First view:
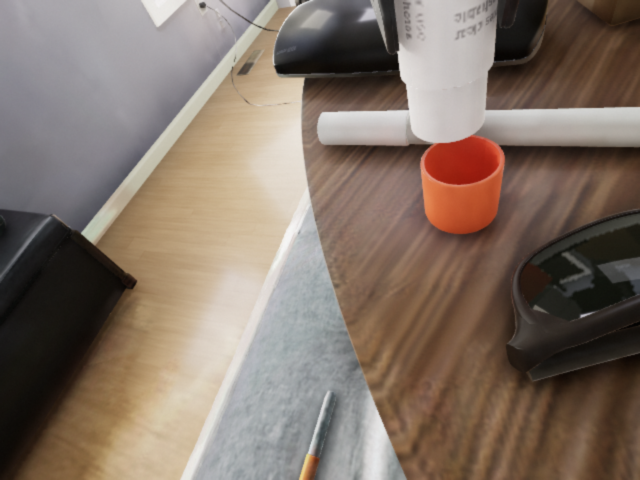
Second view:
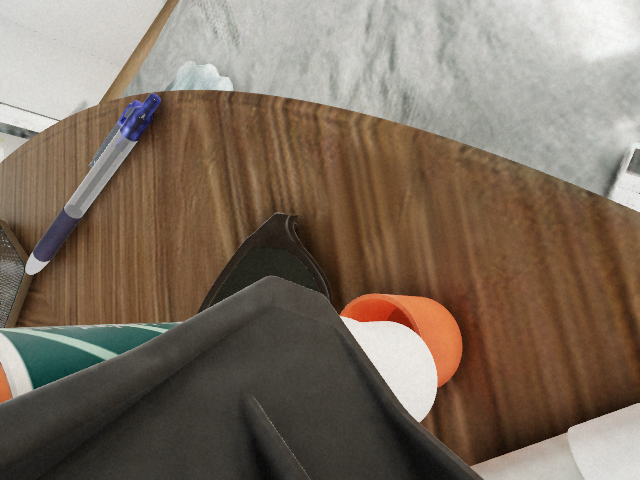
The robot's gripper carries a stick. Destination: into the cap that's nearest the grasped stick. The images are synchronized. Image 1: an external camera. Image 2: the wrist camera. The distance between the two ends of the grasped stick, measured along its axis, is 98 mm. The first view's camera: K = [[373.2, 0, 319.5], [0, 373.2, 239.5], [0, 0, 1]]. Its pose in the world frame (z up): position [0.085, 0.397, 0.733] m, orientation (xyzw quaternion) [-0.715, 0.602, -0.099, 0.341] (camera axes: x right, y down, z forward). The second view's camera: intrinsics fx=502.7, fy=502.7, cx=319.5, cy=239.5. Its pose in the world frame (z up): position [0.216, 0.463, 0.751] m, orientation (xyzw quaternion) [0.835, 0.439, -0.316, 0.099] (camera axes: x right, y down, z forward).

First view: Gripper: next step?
Move the stick 4.6 mm to the right and 9.3 mm nearer to the camera. Then push it straight in.
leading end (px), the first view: [446, 121]
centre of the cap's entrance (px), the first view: [461, 159]
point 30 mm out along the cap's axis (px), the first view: [462, 76]
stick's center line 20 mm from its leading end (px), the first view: [445, 63]
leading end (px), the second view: [387, 374]
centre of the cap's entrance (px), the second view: [374, 347]
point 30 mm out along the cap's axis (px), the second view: [294, 355]
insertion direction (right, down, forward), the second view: [0.61, 0.11, 0.78]
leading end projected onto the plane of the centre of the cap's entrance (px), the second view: [407, 371]
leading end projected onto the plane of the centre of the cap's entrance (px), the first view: [447, 142]
